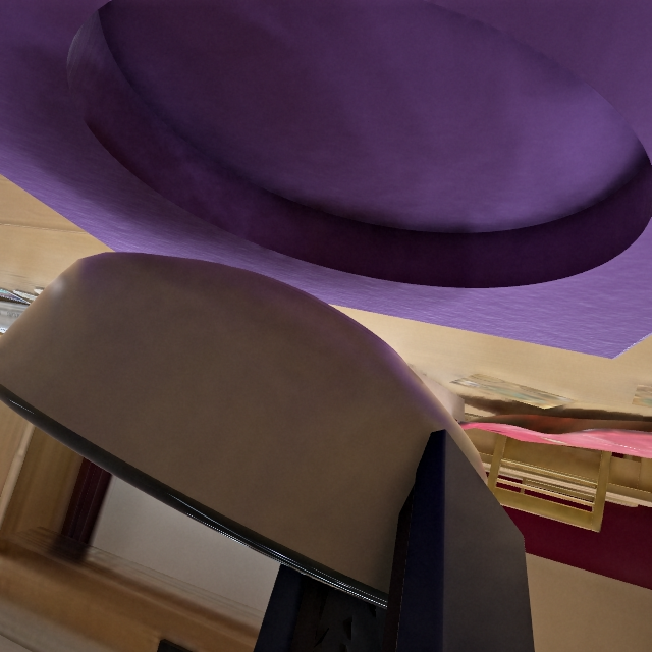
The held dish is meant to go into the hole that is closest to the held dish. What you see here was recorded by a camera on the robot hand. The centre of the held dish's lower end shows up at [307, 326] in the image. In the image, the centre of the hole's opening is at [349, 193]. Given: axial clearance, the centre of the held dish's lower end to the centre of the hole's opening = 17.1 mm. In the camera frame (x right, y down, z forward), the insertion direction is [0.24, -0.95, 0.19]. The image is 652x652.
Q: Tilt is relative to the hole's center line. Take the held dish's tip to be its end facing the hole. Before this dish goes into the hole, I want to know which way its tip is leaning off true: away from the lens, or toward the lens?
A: Away from the lens
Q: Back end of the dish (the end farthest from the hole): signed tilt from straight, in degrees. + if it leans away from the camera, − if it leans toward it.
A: -2.2°
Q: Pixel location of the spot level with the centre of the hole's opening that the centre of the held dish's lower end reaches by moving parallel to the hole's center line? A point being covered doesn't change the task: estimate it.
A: [328, 245]
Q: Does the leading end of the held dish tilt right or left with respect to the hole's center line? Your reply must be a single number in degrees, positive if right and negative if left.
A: 13.5
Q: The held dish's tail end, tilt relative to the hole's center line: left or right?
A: left
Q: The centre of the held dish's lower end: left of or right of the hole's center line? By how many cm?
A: left, 0.13 cm
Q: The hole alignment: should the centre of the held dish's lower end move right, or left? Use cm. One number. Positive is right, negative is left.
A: 0.13
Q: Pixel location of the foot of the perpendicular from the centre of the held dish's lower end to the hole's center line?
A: [323, 297]
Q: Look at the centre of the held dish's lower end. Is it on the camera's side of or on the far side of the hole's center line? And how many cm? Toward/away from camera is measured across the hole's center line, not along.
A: far side, 2.70 cm
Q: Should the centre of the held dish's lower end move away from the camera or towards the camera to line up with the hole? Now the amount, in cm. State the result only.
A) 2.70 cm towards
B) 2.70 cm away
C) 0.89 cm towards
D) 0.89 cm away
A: A
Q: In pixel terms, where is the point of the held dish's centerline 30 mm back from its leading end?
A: [232, 467]
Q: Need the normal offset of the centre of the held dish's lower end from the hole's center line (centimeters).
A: 2.70 cm
